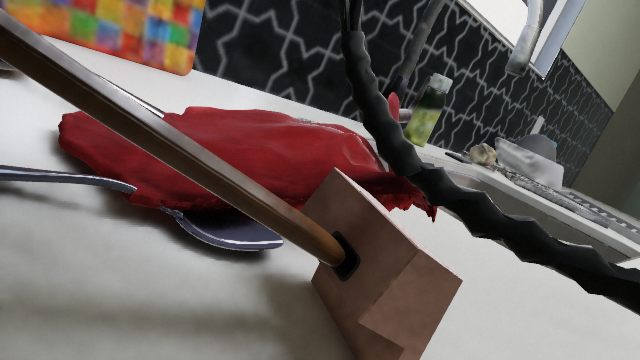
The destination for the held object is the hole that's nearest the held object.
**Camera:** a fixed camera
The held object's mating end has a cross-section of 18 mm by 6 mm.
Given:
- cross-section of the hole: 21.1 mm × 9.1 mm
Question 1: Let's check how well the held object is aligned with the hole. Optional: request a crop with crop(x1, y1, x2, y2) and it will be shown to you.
crop(190, 100, 410, 320)
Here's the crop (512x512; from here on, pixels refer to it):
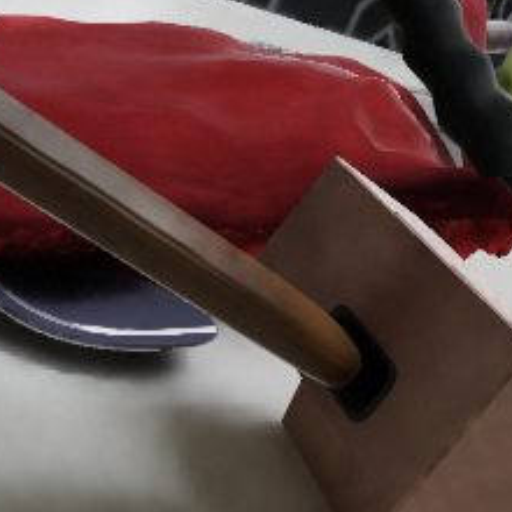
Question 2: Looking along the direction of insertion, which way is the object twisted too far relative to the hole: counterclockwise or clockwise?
clockwise
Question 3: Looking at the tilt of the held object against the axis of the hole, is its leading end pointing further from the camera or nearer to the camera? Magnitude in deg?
5 deg further
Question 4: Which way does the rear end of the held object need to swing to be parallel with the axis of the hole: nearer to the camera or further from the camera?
further
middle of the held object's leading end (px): (348, 362)
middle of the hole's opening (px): (349, 360)
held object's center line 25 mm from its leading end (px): (235, 286)
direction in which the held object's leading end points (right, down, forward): [0.66, 0.51, 0.55]
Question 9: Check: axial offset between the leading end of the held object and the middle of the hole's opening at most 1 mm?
yes
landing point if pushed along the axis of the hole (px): (348, 362)
